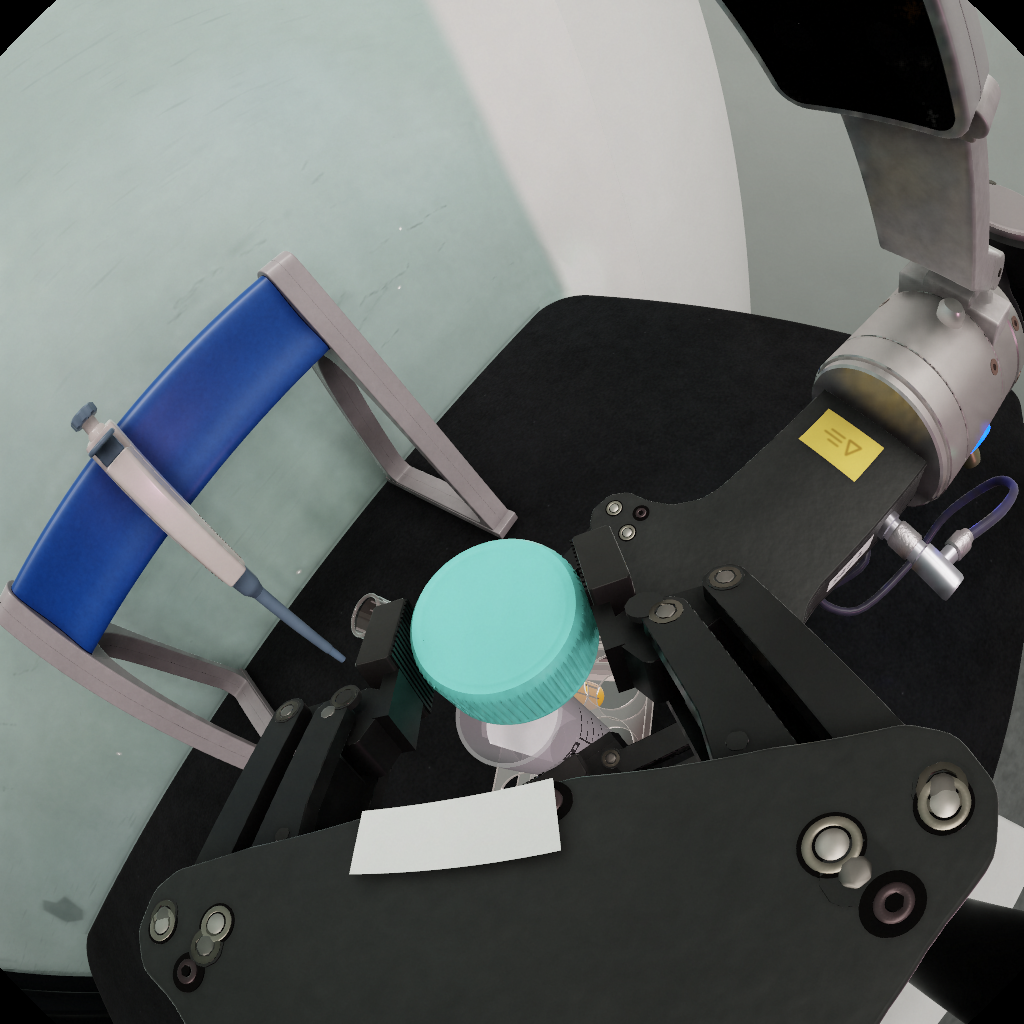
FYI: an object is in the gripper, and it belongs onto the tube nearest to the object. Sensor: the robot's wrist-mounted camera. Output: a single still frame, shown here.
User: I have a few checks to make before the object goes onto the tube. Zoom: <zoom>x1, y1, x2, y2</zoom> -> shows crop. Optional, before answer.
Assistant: <zoom>340, 530, 700, 890</zoom>
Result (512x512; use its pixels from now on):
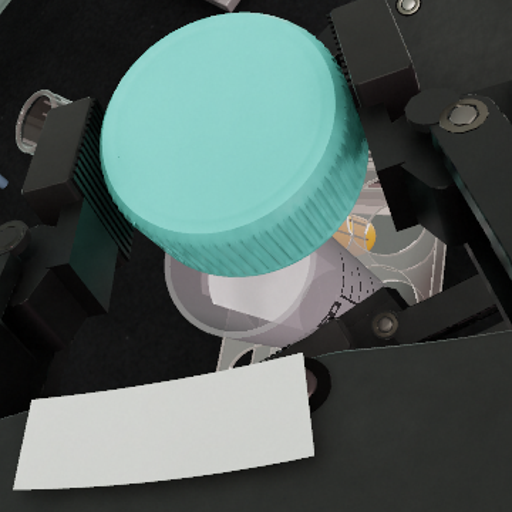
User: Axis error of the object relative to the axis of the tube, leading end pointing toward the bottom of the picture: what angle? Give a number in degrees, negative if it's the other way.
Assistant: 4
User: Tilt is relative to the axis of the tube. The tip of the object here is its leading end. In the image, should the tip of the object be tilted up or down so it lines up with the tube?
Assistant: up
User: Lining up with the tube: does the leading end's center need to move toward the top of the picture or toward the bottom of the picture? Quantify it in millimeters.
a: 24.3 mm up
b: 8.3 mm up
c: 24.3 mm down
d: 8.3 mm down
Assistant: d
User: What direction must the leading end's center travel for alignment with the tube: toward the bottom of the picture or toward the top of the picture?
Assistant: down
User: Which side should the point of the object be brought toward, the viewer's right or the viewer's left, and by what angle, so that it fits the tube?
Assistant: The viewer's right, 2°
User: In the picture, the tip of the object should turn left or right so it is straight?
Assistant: right
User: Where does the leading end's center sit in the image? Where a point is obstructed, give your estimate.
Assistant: (247, 159)
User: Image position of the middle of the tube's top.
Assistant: (237, 258)
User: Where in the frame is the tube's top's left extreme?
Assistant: (163, 262)
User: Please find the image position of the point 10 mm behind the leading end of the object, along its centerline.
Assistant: (222, 128)
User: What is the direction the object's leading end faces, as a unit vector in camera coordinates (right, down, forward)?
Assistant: [0.31, 0.62, 0.72]
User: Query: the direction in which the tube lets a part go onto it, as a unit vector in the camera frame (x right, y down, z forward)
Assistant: [0.35, 0.56, 0.75]
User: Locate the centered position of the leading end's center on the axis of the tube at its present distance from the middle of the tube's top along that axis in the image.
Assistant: (173, 222)
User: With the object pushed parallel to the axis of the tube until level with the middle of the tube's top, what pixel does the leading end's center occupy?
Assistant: (297, 206)
